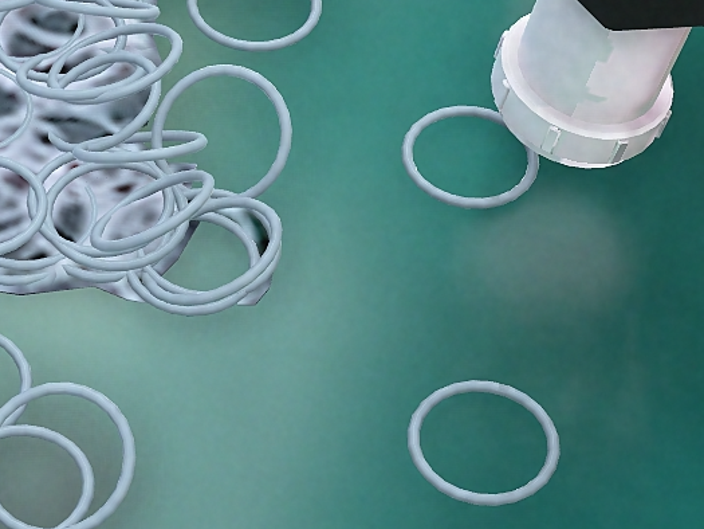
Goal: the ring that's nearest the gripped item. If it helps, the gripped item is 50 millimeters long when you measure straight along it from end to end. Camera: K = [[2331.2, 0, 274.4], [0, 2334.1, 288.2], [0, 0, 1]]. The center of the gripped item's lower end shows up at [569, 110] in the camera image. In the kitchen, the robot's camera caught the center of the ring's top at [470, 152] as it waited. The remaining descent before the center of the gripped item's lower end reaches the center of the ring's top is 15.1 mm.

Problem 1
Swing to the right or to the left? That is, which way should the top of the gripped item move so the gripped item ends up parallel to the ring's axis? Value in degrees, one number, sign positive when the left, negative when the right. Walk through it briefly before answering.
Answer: Bottom at [569, 110]
10 mm back along its center line: [587, 70]
If it were straight, that would be at [578, 68]
The difference has a component of 9.4 px to the right
At about 6.05 px/mm, that's 9.4 / 6.05 = 1.6 mm
Its top leans asin(1.6 / 10) = 9° that way, so its bottom points to the left
Answer: 9
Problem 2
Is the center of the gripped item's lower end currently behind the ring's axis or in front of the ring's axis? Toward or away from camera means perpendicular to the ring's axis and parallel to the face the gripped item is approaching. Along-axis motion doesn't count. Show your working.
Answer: Bottom at [569, 110], ring at [470, 152]
Gap along the axis ≈ 15.1 mm
Pushed straight on, it lands at [557, 171]
Its miss has a component of 2.8 px toward the viewer
Scale that way ≈ 4.12 px/mm
Offset = 2.8 / 4.12 = 0.7 mm
Answer: in front
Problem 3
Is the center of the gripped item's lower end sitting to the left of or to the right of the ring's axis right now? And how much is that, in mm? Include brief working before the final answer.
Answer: Bottom at [569, 110], ring at [470, 152]
Gap along the axis ≈ 15.1 mm
Pushed straight on, it lands at [557, 171]
Its miss has a component of 88.3 px to the right
Scale that way ≈ 5.74 px/mm
Offset = 88.3 / 5.74 = 15.4 mm
Answer: right, 15.4 mm
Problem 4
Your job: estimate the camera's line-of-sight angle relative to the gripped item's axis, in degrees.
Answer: 46 degrees
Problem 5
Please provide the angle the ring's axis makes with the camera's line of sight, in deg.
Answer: 44 degrees
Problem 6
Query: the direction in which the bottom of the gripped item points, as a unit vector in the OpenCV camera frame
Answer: [-0.20, 0.61, 0.77]
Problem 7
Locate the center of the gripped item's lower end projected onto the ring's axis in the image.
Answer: [481, 92]
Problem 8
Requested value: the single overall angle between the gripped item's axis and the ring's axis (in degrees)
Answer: 9 degrees
